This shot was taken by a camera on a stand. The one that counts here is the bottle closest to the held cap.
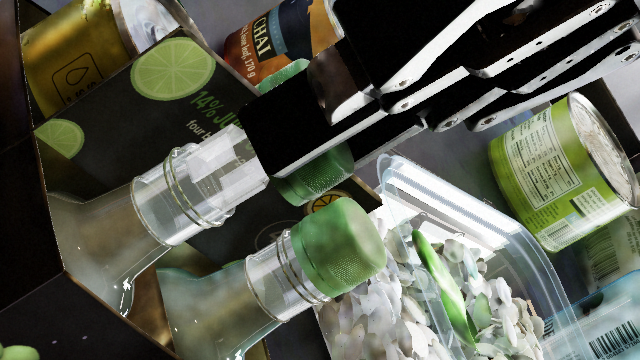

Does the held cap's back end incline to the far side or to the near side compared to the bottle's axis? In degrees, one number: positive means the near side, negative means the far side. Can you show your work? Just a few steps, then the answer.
Leading end at (276,168)
10 mm back along its center line: (306,150)
If it were straight, that would be at (305,150)
The difference has a component of 0.8 px to the far side
At about 1.18 px/mm, that's 0.8 / 1.18 = 0.7 mm
Its back end leans asin(0.7 / 10) = 4° that way, so its leading end points to the near side
Final answer: -4
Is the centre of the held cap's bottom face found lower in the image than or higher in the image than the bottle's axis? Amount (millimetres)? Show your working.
Leading end at (276,168), bottle at (248,155)
Gap along the axis ≈ 5.3 mm
Pushed straight on, it lands at (261,177)
Its miss has a component of 25.3 px toward the bottom of the picture
Scale that way ≈ 3.55 px/mm
Offset = 25.3 / 3.55 = 7.1 mm
Final answer: Lower, 7.1 mm
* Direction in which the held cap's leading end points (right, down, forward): [-0.83, 0.50, 0.27]
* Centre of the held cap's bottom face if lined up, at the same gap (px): (263,146)
